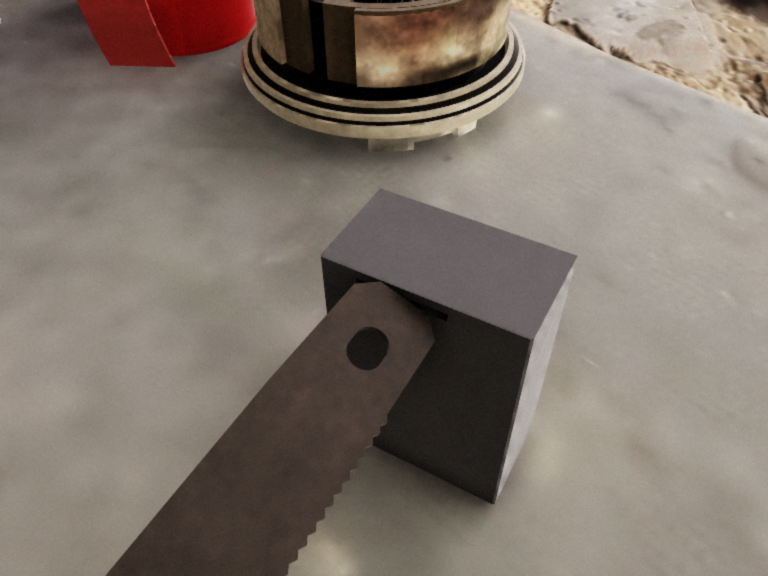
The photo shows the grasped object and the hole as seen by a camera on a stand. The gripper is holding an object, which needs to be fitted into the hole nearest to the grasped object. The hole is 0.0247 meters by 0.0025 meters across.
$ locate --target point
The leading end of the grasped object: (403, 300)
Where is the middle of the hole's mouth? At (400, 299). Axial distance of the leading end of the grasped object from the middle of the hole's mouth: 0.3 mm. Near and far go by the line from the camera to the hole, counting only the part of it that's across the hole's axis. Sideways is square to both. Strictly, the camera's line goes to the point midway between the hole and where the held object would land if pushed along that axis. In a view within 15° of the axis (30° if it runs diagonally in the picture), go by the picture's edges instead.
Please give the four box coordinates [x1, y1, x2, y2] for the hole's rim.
[356, 277, 447, 321]
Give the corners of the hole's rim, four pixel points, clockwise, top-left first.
(356, 277), (447, 314), (447, 321), (356, 285)
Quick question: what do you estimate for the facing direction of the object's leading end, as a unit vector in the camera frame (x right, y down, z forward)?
[0.49, -0.63, 0.60]
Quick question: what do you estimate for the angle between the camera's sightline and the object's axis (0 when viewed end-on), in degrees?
53
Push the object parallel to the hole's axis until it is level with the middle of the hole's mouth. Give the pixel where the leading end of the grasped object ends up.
(404, 299)
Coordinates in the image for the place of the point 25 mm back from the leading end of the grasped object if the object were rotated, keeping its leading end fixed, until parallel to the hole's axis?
(348, 375)
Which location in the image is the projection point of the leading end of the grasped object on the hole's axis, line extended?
(400, 300)
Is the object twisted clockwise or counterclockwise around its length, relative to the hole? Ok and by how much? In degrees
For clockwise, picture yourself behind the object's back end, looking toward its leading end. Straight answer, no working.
22 degrees clockwise
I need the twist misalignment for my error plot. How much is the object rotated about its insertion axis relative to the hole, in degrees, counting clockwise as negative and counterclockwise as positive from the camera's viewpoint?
-22°
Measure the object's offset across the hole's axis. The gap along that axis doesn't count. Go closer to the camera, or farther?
Farther.
